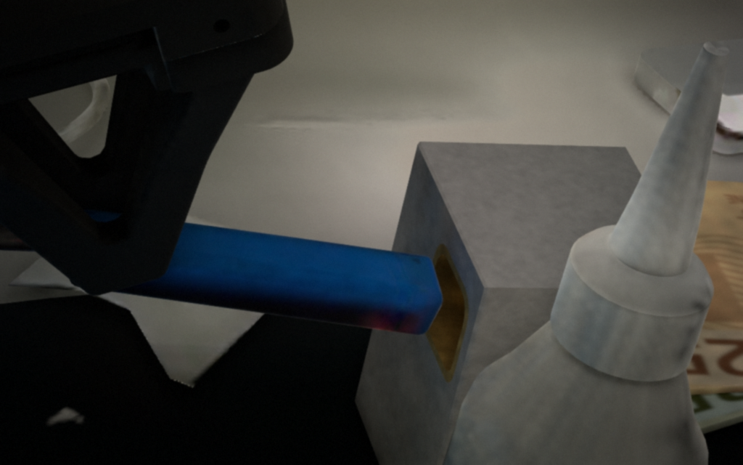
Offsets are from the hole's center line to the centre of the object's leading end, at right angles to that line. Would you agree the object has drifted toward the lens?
Yes
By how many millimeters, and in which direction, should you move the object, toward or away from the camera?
4.5 mm away from the camera
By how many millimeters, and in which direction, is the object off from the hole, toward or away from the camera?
4.5 mm toward the camera
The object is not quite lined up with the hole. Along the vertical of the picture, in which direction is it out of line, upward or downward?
Upward
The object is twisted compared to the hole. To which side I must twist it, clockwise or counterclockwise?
Counterclockwise
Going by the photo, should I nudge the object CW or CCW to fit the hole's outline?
Nudge it 7° CCW.
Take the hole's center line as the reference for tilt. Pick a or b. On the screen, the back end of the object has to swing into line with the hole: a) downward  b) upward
a
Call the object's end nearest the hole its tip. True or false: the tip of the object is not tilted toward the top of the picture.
True
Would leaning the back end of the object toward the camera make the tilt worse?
Yes
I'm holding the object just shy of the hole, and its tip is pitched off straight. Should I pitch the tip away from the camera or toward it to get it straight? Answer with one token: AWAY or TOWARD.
TOWARD
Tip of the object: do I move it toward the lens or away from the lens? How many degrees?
Toward the lens, 7°
